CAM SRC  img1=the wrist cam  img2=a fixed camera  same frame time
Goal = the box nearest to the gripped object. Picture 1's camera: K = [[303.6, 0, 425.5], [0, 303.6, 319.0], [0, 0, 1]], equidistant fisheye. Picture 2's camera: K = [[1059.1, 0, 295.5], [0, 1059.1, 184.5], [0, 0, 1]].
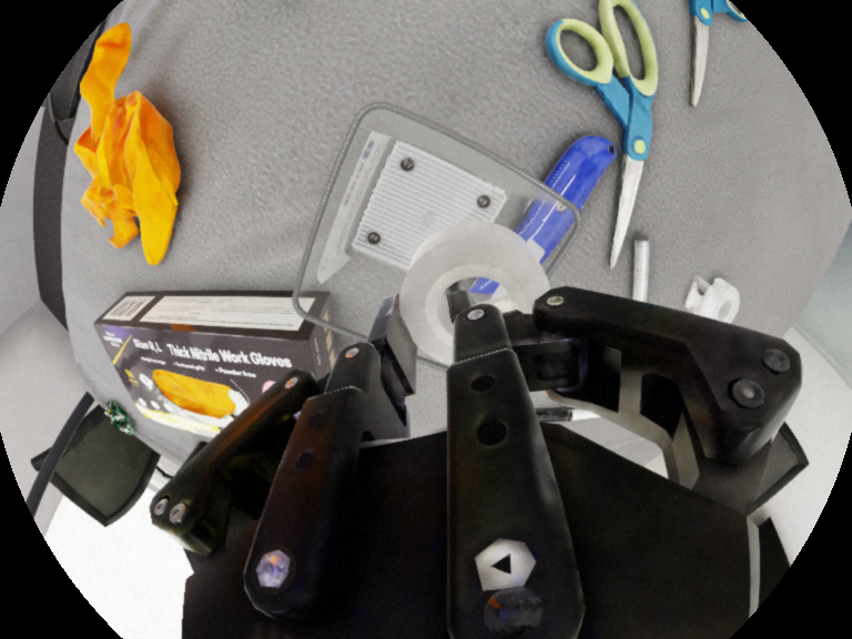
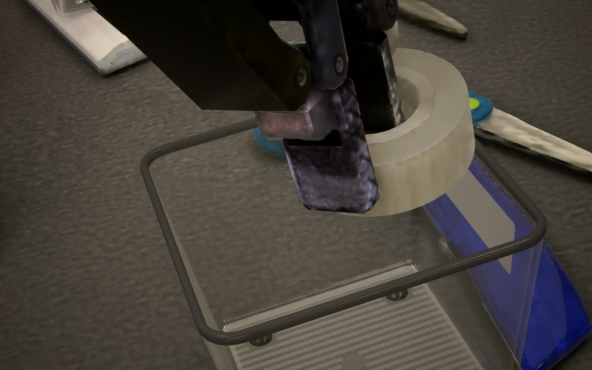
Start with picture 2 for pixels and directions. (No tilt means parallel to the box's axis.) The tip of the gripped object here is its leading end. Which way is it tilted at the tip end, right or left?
right
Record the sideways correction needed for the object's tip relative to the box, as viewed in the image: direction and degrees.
Left, 4°
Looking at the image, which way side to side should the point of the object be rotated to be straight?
Left
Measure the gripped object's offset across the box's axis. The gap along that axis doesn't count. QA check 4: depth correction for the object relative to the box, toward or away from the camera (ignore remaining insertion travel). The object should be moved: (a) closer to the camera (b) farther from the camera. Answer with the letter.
a
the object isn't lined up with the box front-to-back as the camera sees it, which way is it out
back, away from the camera
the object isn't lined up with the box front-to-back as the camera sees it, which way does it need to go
forward, toward the camera
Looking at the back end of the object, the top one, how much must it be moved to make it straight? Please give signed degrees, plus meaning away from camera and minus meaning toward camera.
+6°
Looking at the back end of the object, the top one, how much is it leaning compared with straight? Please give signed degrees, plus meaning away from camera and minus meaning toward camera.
-6°
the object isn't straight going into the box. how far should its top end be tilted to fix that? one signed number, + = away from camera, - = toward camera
+6°
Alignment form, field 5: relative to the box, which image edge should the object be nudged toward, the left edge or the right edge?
Left edge
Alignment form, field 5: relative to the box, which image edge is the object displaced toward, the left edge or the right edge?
Right edge
